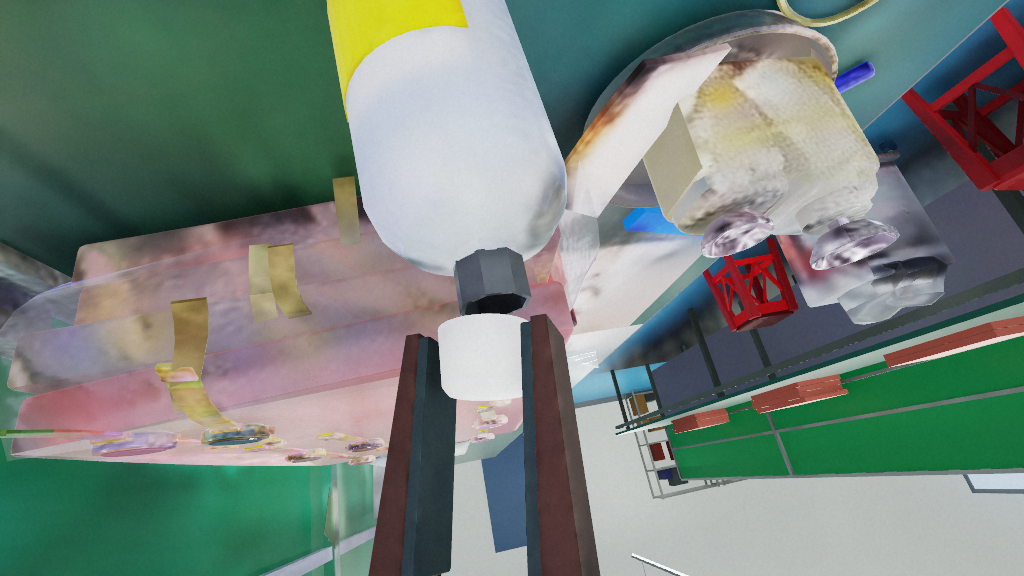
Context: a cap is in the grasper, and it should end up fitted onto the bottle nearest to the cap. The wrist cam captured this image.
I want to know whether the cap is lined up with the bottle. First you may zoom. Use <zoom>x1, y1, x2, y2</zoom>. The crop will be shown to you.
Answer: <zoom>390, 210, 580, 400</zoom>
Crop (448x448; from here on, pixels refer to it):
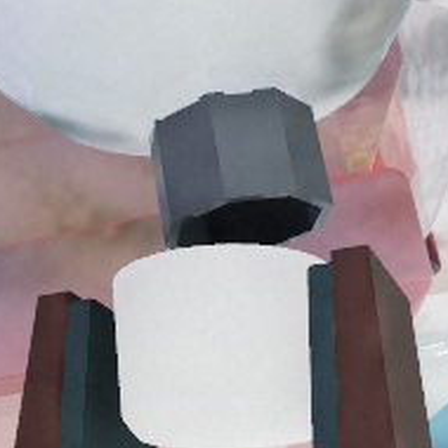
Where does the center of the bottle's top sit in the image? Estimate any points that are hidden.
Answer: (248, 227)
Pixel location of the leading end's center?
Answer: (224, 282)
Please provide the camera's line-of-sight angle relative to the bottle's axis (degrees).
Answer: 70 degrees
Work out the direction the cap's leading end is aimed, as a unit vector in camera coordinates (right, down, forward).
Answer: [-0.05, -0.92, 0.39]
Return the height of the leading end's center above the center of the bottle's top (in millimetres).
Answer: 8 mm
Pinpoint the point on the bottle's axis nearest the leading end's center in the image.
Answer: (259, 287)
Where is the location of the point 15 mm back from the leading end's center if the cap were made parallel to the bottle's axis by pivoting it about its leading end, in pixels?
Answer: (245, 398)
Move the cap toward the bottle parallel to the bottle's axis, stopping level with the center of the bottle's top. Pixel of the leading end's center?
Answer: (213, 220)
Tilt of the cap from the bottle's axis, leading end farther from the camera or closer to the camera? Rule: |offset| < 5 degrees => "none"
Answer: none
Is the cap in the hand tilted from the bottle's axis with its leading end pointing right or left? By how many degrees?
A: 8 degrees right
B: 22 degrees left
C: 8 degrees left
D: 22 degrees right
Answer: A
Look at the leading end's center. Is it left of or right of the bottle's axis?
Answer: Left
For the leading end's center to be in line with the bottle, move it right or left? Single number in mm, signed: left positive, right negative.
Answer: -4
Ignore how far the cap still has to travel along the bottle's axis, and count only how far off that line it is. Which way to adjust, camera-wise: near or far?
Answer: Far.
